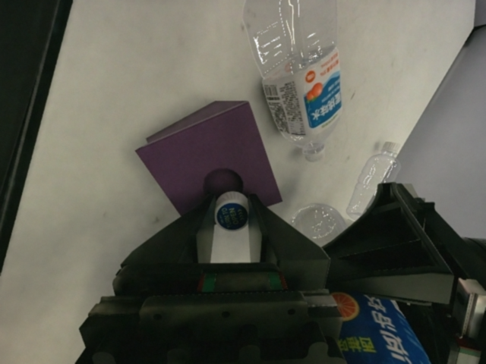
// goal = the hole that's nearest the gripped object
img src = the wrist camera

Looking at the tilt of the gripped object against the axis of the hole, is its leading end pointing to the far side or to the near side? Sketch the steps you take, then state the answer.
If it were straight, the gripped object would be seen about 35° from end-on
It's seen about 29° from end-on
Its rear end leans 35 - 29 = 6° to the near side, so its leading end points to the far side
So: far side
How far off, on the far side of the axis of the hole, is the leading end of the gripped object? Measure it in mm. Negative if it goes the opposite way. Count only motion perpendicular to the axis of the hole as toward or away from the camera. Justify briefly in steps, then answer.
Leading end at (232, 207), hole at (223, 186)
Gap along the axis ≈ 4.1 mm
Pushed straight in, it lands at (232, 204)
Its miss has a component of 16.9 px to the far side
Scale that way ≈ 0.98 px/mm
Offset = 16.9 / 0.98 = 17.2 mm
So: +17.2
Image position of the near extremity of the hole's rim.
(224, 168)
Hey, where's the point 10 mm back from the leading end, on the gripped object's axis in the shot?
(232, 212)
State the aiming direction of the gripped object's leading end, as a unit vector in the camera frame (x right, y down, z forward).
[-0.05, -0.35, 0.93]
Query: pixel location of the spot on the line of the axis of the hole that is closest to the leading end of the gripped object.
(222, 189)
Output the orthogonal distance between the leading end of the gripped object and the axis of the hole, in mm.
19.6 mm
